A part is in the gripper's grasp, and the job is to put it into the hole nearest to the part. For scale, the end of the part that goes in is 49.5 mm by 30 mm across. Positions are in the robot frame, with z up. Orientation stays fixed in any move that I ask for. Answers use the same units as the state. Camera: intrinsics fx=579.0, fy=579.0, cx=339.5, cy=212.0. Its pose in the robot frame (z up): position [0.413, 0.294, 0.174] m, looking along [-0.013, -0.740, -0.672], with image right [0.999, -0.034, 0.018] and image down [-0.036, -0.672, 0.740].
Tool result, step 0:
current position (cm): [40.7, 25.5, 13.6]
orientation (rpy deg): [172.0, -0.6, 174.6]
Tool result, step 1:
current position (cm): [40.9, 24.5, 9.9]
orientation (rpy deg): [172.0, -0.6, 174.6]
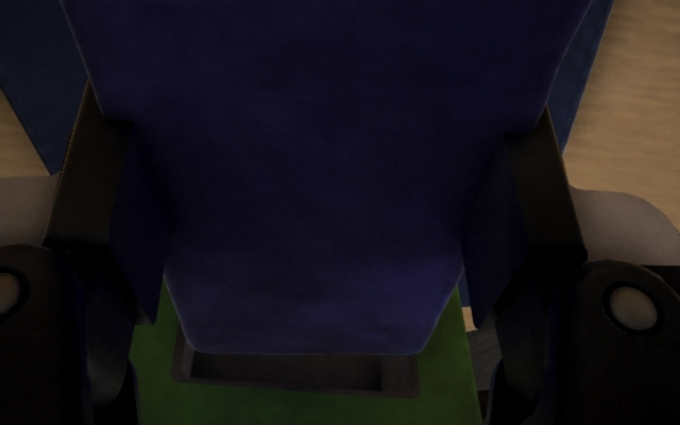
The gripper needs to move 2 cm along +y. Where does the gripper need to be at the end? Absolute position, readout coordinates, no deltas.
[40.9, 26.5, 9.9]

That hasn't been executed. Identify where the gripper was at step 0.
[40.7, 25.5, 13.6]

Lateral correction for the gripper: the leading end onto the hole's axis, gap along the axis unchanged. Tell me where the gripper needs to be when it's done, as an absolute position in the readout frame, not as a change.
[40.9, 24.5, 9.7]
